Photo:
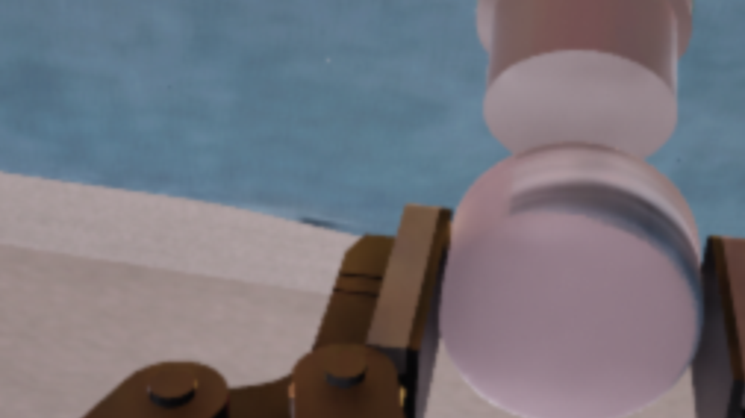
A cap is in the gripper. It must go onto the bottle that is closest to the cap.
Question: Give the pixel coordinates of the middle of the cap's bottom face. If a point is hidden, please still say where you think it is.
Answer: (574, 249)
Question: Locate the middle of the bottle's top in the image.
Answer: (580, 115)
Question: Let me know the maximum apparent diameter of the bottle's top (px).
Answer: 194 px
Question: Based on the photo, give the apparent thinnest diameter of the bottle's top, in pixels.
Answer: 120 px
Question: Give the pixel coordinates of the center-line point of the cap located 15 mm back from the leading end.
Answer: (571, 305)
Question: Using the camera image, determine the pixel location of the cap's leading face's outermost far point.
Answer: (569, 350)
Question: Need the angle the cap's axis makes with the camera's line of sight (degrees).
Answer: 33°
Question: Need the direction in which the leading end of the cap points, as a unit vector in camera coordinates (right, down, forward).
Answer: [0.00, -0.45, 0.89]
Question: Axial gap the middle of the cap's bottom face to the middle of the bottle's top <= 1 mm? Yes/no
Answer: No
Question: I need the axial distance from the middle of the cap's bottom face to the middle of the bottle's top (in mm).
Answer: 21 mm
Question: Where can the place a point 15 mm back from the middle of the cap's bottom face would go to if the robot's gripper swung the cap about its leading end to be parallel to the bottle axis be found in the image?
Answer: (569, 333)
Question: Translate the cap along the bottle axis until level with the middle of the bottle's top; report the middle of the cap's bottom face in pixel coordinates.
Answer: (580, 145)
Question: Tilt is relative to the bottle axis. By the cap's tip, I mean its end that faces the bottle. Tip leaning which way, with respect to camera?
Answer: Away from the camera.
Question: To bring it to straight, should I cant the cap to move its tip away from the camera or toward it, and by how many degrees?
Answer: Tip toward the camera, 24°
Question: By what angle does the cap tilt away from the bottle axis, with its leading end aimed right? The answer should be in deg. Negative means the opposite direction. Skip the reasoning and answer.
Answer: 0
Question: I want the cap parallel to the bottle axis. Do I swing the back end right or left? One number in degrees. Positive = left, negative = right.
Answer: 0
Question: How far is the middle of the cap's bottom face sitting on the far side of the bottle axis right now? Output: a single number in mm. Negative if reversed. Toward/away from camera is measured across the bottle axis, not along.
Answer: +8
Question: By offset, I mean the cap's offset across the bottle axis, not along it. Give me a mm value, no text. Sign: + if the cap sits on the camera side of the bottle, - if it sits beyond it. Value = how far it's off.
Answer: -8
